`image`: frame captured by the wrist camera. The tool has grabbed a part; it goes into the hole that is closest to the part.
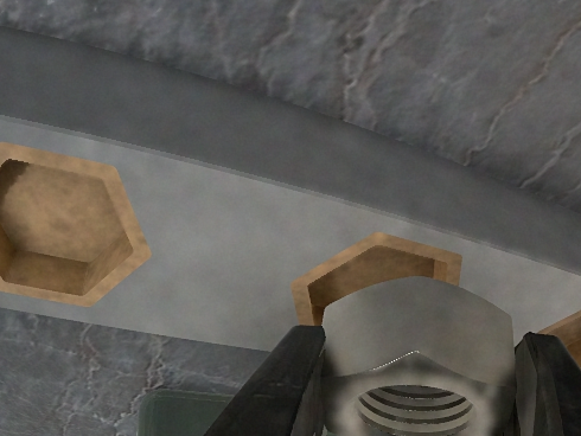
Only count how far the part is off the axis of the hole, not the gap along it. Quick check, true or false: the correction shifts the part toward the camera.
False
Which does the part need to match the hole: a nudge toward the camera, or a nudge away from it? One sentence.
It needs a nudge away from the camera.
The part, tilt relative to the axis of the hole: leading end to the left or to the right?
right
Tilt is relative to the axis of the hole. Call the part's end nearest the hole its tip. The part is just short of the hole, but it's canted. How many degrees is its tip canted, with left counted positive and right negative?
-16°
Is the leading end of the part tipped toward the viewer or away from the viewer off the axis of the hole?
away
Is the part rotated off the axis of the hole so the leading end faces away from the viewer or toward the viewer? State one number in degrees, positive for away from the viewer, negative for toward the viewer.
3
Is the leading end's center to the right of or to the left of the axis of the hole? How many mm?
4.4 mm right
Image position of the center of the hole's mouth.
[378, 300]
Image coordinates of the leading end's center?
[417, 335]
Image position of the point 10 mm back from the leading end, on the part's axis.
[414, 400]
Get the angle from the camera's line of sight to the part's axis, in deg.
54
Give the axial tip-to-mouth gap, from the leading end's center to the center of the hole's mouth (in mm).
21.3
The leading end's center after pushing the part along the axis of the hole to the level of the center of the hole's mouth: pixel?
[386, 227]
